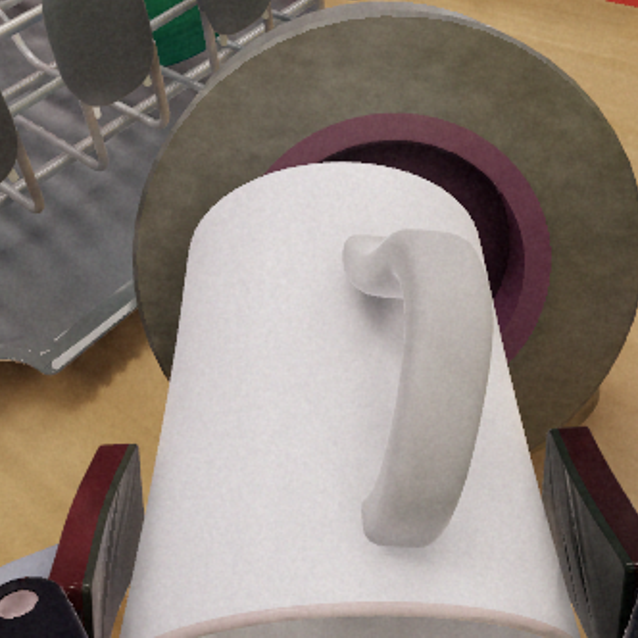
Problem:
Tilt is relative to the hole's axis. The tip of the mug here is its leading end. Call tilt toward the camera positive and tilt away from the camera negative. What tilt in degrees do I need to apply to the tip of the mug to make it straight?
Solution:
-32°
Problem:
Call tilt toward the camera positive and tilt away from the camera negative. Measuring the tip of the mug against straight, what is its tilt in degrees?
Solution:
+32°
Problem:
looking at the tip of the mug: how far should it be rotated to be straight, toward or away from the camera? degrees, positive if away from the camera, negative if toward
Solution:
+32°
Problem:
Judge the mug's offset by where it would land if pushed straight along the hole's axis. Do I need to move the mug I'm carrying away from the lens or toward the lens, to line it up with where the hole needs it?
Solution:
I need to move it away from the lens.
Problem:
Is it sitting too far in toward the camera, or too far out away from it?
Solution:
Too far in toward the camera
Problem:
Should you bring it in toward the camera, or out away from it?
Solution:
Out away from it
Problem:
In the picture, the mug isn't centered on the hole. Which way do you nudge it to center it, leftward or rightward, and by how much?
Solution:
Rightward, 12 mm
